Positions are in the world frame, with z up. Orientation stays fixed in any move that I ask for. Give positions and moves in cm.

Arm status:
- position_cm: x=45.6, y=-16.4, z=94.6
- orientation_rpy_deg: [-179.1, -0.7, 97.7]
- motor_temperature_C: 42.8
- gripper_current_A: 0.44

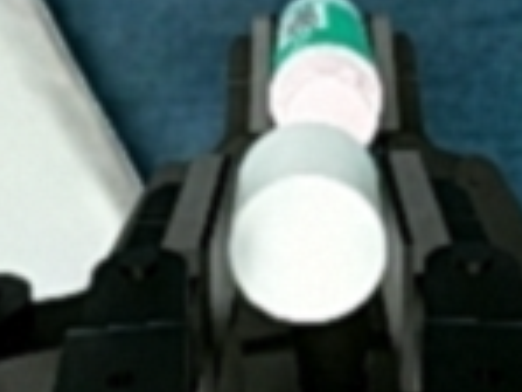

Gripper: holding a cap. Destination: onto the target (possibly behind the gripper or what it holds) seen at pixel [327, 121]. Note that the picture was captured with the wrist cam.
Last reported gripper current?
0.44 A
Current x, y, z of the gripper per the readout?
x=45.6, y=-16.4, z=94.6
